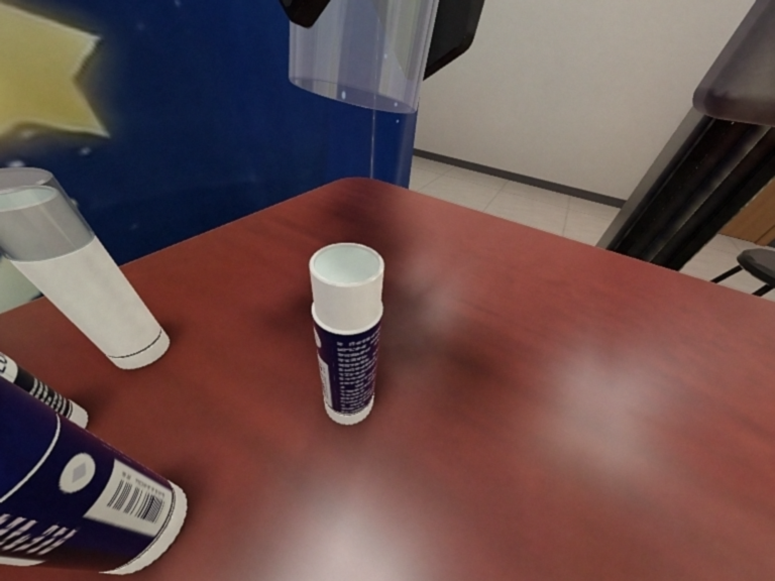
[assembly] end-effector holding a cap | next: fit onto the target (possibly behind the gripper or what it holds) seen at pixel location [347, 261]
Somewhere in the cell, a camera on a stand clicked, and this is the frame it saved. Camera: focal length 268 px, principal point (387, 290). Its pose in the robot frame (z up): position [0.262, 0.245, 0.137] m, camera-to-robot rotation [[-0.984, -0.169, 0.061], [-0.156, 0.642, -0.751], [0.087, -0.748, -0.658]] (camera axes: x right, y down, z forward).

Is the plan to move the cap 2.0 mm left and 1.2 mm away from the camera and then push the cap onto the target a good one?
Not yet. Tilt the cap's upper end 7° left and 12° toward the camera, pivoting on its bottom. Then make that move, and push it straight on.
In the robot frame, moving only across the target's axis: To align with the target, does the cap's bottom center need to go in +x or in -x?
+x
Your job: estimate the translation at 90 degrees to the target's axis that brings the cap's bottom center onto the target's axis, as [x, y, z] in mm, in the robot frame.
[2.3, -0.7, 0.0]
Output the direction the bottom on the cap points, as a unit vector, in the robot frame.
[0.07, 0.24, -0.97]
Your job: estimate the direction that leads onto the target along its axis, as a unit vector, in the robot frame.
[0.00, 0.00, -1.00]
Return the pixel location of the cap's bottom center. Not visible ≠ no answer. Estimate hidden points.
(355, 98)
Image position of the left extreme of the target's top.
(309, 261)
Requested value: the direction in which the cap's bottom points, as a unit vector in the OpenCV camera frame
[-0.19, 0.87, 0.46]
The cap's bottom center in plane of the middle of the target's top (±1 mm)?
No
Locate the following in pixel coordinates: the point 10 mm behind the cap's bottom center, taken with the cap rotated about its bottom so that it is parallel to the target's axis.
(355, 28)
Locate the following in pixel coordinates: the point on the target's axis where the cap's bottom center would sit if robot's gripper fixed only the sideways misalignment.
(345, 96)
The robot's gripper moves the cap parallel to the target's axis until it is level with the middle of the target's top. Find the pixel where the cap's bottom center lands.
(354, 264)
